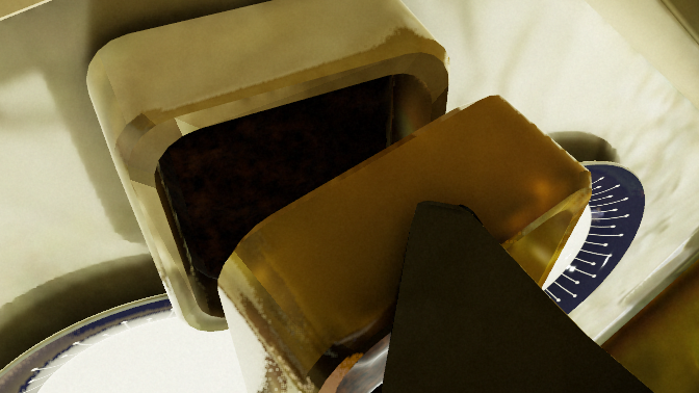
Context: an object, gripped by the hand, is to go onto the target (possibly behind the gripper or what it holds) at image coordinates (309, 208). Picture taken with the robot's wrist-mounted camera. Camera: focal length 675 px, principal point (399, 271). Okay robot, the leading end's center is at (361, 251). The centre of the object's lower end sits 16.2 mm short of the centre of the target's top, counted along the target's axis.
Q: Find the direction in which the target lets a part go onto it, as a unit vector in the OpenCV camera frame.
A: [-0.45, -0.71, 0.53]

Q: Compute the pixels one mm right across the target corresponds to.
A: 3.4

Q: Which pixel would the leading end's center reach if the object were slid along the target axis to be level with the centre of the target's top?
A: (339, 214)

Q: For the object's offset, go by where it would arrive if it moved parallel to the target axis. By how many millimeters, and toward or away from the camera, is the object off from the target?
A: 9.6 mm away from the camera.

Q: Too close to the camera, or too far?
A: Too far.

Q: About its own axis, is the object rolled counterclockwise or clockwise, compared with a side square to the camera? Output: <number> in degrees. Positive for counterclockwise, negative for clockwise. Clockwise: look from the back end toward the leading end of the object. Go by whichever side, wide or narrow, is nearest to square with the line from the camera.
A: -23.1

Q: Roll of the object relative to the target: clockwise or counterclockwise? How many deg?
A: counterclockwise, 1.0 degrees

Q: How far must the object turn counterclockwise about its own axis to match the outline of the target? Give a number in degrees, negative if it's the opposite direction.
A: -1.0

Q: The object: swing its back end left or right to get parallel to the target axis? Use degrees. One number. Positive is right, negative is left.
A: -10.6

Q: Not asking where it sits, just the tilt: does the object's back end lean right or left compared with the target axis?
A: right

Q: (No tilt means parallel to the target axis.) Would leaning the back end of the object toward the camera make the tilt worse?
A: No

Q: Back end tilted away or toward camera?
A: away
